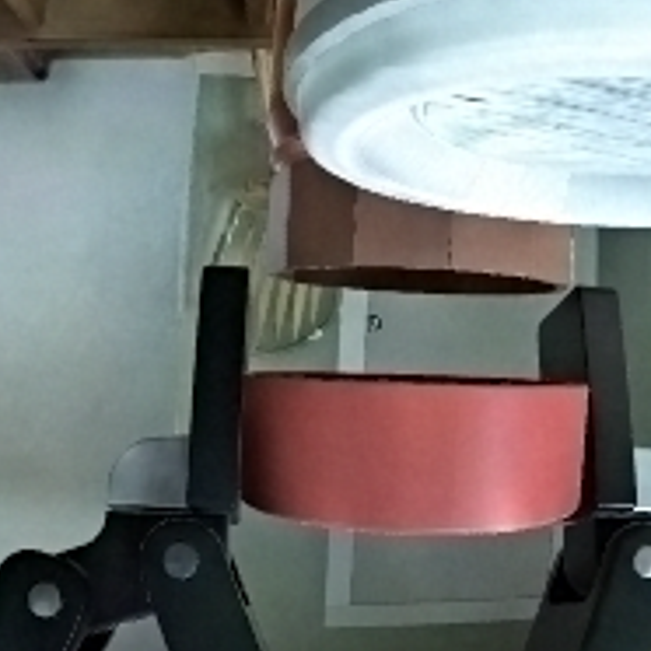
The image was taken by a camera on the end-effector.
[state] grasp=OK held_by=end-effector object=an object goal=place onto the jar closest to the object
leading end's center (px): [410, 377]
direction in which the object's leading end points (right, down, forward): [0.03, -1.00, -0.05]

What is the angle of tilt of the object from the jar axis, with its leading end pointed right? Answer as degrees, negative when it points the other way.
-1
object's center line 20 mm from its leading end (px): [406, 501]
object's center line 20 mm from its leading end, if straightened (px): [404, 501]

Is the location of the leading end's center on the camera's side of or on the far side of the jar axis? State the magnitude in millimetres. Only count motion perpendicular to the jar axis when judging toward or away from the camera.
Can't tell exactly from this view: somewhere between 9.0 mm to the camera's side and 19.0 mm to the far side. A closer look or another angle would help.
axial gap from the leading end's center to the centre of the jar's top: 15.5 mm
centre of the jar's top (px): [418, 282]
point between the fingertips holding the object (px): [408, 277]
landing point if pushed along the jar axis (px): [415, 280]
